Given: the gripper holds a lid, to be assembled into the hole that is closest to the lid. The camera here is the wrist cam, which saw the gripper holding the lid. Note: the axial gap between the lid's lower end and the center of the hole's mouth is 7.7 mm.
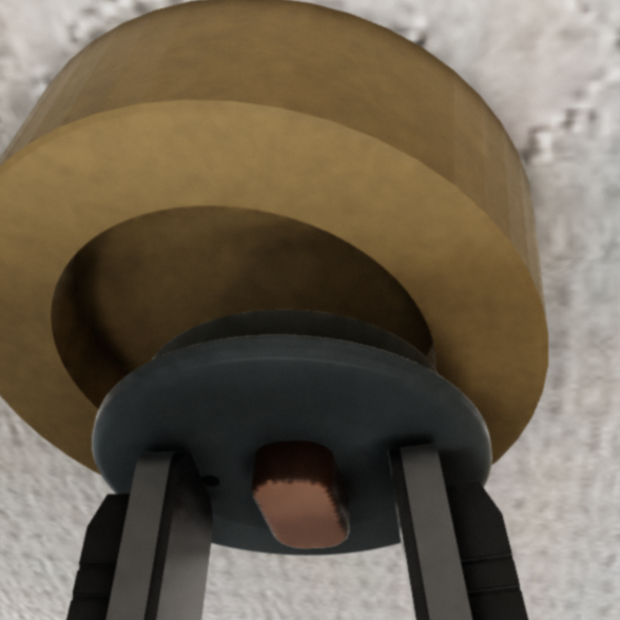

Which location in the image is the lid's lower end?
[292, 401]
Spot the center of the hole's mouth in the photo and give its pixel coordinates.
[239, 358]
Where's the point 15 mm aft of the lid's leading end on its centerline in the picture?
[288, 486]
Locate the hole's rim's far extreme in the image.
[220, 469]
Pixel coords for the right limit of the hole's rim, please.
[429, 398]
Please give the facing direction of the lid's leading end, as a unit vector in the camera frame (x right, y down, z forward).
[0.05, -0.73, 0.68]
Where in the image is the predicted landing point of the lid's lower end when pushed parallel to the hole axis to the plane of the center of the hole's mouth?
[298, 366]
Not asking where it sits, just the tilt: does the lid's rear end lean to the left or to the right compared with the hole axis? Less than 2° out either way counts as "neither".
Right
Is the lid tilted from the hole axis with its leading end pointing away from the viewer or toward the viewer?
Toward
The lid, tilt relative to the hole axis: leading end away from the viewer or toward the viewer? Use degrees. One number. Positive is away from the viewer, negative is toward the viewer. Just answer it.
-6
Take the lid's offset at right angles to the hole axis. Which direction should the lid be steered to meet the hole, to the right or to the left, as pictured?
It should be steered to the left.
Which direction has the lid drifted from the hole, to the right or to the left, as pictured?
It has drifted to the right.
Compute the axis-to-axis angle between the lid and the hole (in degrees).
9°
